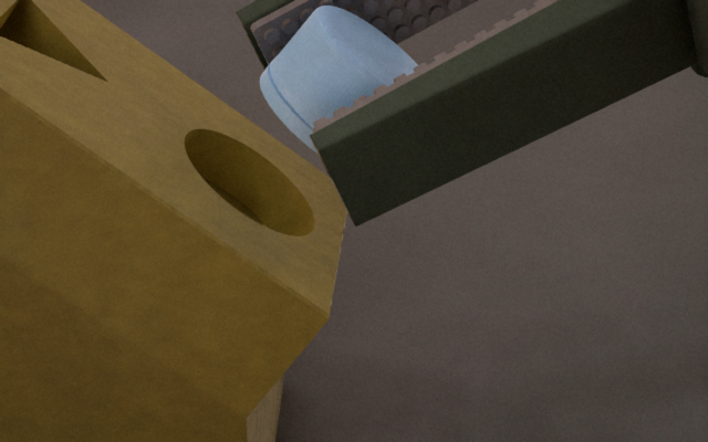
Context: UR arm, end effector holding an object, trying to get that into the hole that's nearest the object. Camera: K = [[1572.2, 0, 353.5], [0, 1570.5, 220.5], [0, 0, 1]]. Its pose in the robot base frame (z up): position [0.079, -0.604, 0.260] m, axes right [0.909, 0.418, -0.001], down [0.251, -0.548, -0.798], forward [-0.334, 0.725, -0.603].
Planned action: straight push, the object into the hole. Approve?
No. Shift the object 4.5 mm to the left and 2.2 mm further from the camera. Then push it straight in.
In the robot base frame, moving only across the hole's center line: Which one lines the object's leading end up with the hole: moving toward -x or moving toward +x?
-x
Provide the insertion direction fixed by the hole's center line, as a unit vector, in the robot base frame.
[-0.47, -0.40, -0.79]
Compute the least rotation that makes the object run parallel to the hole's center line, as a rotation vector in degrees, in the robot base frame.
[1, -1, 0]
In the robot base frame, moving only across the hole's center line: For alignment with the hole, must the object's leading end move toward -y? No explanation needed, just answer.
no
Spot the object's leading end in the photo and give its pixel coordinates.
(322, 126)
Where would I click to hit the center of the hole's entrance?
(250, 181)
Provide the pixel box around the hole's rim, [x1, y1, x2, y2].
[184, 128, 314, 236]
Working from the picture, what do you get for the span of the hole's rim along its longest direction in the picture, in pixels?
158 px
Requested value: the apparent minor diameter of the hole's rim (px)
58 px
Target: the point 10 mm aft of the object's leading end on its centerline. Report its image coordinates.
(353, 88)
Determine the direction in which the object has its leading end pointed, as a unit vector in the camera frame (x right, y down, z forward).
[-0.61, 0.71, 0.34]
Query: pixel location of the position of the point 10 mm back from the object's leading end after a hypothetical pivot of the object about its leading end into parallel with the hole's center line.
(352, 87)
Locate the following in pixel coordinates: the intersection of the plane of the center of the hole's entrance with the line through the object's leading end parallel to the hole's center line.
(265, 198)
